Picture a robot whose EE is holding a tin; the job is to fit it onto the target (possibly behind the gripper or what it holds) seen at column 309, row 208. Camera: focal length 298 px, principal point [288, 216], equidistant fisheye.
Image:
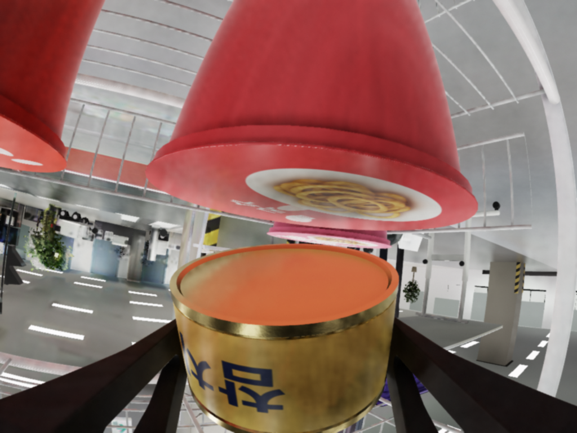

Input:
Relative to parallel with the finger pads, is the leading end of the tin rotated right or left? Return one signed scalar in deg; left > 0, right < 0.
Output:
1
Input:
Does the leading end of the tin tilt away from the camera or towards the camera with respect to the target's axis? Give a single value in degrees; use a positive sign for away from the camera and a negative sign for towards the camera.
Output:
-17
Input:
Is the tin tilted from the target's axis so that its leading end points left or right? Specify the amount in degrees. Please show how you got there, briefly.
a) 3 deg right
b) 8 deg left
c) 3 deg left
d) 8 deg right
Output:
Leading end at [283, 270]
30 mm back along its center line: [286, 346]
If it were straight, that would be at [273, 356]
The difference has a component of 11.6 px right
At about 2.85 px/mm, that's 11.6 / 2.85 = 4.1 mm
Its rear end leans asin(4.1 / 30) = 8° that way, so its leading end points left
=> b
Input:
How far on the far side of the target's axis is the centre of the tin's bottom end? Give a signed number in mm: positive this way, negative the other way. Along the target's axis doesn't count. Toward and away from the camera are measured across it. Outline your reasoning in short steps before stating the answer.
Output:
Leading end at [283, 270], target at [309, 208]
Gap along the axis ≈ 22.0 mm
Pushed straight on, it lands at [292, 205]
Its miss has a component of 1.1 px towards the camera
Scale that way ≈ 0.55 px/mm
Offset = 1.1 / 0.55 = 2.0 mm
=> -2.0
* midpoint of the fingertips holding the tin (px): [286, 333]
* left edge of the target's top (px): [161, 191]
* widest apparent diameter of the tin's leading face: 229 px
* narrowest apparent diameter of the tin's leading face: 81 px
